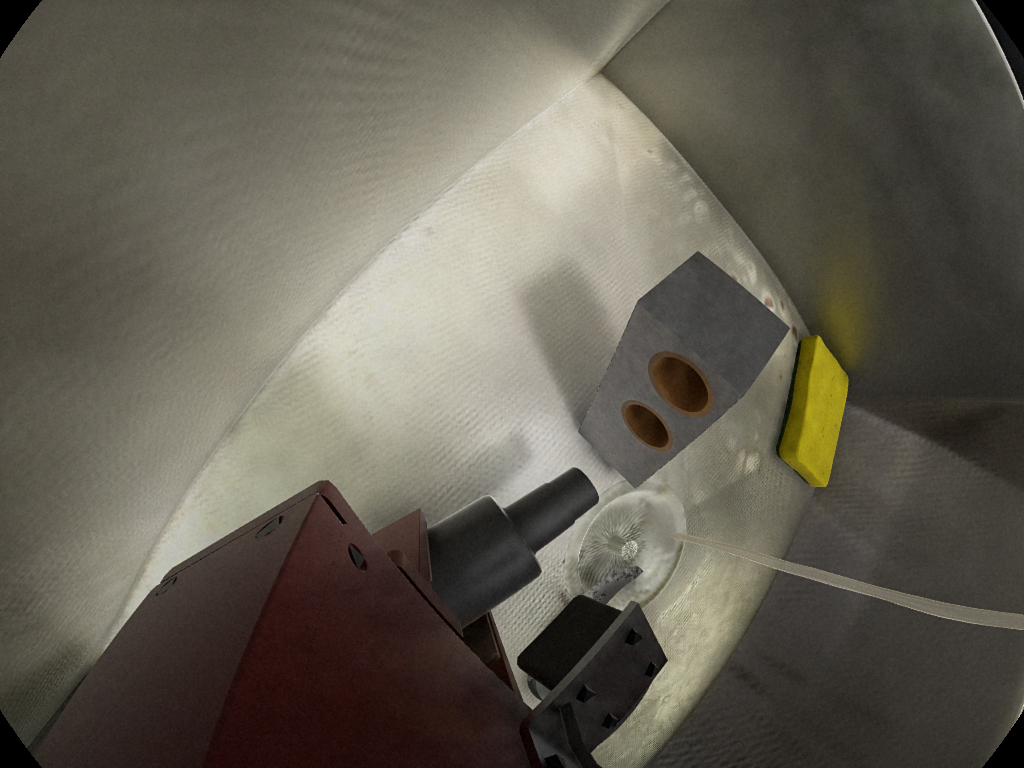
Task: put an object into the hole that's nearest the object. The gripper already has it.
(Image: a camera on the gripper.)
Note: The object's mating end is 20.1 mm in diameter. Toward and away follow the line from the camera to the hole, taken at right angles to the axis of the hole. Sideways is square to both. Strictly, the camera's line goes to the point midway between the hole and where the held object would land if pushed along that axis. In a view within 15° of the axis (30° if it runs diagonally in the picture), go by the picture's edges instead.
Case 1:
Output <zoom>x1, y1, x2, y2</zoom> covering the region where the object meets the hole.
<zoom>440, 360, 740, 660</zoom>
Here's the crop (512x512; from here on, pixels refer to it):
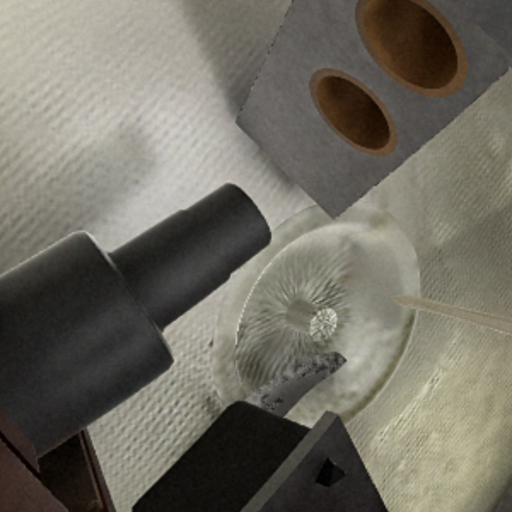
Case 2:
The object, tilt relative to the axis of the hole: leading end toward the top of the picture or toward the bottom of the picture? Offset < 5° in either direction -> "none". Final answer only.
down
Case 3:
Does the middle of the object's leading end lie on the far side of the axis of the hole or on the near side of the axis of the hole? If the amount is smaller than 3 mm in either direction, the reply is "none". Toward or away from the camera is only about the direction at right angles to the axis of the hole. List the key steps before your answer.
Leading end at (249, 211), hole at (352, 113)
Gap along the axis ≈ 31.7 mm
Pushed straight in, it lands at (338, 123)
Its miss has a component of 17.1 px to the far side
Scale that way ≈ 2.02 px/mm
Offset = 17.1 / 2.02 = 8.5 mm
=> far side
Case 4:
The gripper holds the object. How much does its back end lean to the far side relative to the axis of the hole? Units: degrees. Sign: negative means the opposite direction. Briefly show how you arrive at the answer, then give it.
If it were straight, the object would be seen about 72° from end-on
It's seen about 76° from end-on
Its back end leans 76 - 72 = 4° to the far side, so its leading end points to the near side
=> 4
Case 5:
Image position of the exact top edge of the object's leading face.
(227, 181)
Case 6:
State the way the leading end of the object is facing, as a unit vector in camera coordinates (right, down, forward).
[0.83, -0.51, 0.23]
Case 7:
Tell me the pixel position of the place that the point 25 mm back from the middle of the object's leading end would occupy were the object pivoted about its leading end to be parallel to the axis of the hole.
(169, 286)
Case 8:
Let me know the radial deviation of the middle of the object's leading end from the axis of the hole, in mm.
8.5
